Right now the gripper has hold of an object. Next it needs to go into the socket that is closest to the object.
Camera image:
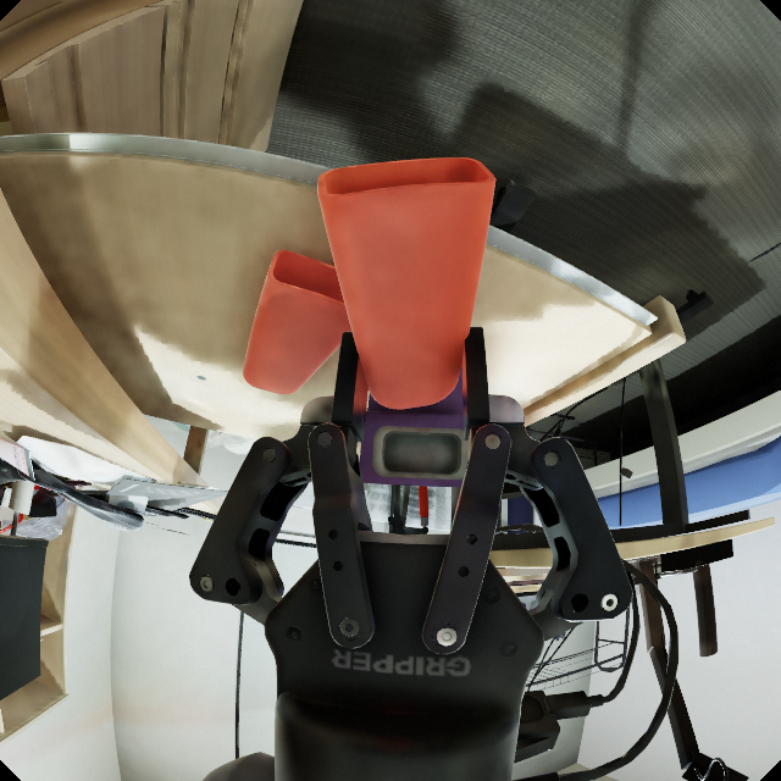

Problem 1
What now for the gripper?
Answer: Swing the object's back end 22° down in the image, pivoting on its leading end. Turn it 12° clockwise, as seen from its back end. Shift the object 4.6 mm right and 25.7 mm down in the image. Then slide it straight in.
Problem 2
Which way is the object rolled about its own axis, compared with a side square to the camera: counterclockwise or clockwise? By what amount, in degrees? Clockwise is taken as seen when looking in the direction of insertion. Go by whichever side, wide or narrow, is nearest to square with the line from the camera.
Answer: counterclockwise, 8°
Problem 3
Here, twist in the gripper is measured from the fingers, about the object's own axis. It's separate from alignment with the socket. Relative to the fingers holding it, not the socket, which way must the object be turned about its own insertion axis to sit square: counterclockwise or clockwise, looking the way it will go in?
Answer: Clockwise
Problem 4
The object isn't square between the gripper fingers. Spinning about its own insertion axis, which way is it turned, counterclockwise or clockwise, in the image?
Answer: counterclockwise
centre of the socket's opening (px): (422, 452)
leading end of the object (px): (412, 394)
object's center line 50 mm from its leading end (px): (410, 315)
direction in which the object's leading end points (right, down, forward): [0.06, 0.56, 0.82]
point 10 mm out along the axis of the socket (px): (422, 452)
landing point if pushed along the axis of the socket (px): (412, 401)
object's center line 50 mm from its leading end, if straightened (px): (413, 364)
